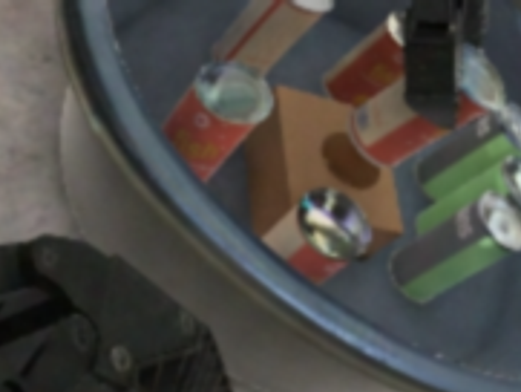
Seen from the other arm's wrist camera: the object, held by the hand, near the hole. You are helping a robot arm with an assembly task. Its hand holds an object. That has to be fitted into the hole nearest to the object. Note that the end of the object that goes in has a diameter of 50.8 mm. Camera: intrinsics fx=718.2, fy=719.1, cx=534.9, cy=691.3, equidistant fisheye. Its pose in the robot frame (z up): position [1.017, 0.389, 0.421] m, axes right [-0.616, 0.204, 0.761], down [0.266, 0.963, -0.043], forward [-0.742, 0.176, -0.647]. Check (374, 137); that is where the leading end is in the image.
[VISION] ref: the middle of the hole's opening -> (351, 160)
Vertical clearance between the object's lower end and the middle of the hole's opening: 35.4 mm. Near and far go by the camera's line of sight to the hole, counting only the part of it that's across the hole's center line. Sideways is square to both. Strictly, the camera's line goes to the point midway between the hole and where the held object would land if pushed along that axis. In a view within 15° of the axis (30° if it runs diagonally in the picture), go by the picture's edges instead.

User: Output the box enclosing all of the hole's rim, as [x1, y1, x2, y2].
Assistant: [321, 132, 379, 189]

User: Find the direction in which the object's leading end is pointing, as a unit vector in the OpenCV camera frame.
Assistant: [-0.82, 0.03, 0.57]

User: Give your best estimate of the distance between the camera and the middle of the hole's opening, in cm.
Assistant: 55.5 cm

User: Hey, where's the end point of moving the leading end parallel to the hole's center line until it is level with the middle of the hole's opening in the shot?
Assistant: (342, 164)

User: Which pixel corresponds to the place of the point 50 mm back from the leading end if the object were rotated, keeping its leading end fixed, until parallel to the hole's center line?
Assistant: (426, 97)

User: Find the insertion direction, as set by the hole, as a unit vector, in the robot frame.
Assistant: [0.00, 0.00, -1.00]

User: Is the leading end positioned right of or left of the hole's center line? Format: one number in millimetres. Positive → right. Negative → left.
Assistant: -2.0

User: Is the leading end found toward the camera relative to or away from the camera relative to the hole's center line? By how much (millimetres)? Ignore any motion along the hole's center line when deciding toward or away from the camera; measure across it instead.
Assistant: Can't tell exactly from this view: probably between 22.0 mm toward and 8.0 mm toward. A closer look or another angle would help.

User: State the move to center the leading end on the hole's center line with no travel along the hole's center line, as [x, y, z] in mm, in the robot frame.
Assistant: [-8.4, -5.7, 0.0]

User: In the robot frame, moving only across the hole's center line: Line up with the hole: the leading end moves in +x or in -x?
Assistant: -x

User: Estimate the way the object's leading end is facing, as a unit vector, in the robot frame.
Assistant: [0.09, -0.04, -0.99]

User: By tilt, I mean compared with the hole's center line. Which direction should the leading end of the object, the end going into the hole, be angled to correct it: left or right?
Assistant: right

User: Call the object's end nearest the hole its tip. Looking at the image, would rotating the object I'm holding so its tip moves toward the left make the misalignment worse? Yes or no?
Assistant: Yes
